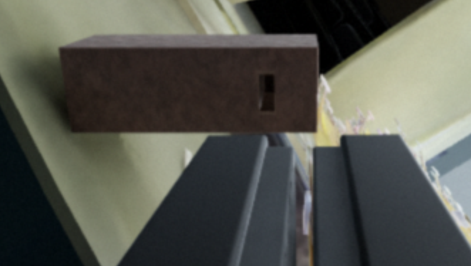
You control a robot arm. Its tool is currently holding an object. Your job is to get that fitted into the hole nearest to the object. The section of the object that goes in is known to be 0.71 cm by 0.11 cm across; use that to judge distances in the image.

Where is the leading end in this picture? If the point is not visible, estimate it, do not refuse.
[308, 154]
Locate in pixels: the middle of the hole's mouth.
[266, 93]
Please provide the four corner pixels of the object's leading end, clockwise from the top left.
[307, 141], [311, 141], [308, 167], [305, 166]
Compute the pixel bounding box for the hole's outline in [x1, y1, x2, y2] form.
[258, 74, 274, 111]
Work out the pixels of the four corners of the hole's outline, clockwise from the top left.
[258, 74], [273, 74], [274, 111], [259, 111]
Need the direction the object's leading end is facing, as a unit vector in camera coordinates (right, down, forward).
[0.01, -0.34, 0.94]
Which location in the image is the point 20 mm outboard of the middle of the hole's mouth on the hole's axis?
[261, 112]
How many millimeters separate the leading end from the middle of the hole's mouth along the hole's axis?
Unclear from nearly end-on: probably 0 to 13 mm. A side view would help.
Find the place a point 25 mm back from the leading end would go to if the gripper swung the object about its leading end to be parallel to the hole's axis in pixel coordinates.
[309, 190]
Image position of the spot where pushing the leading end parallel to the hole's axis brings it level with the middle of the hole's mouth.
[307, 146]
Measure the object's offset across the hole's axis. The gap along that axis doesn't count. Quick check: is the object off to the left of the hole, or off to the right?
It's off to the right.
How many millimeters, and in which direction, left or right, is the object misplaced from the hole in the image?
12 mm, right
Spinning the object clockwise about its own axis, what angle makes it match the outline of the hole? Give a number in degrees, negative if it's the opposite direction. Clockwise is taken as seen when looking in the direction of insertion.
-4
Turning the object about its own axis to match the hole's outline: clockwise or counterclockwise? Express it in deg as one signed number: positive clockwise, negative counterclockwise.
-4
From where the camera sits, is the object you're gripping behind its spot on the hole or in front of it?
Behind
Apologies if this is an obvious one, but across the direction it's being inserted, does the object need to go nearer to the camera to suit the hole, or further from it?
nearer
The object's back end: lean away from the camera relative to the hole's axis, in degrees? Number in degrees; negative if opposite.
-1
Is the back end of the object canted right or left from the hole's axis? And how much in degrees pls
0 degrees
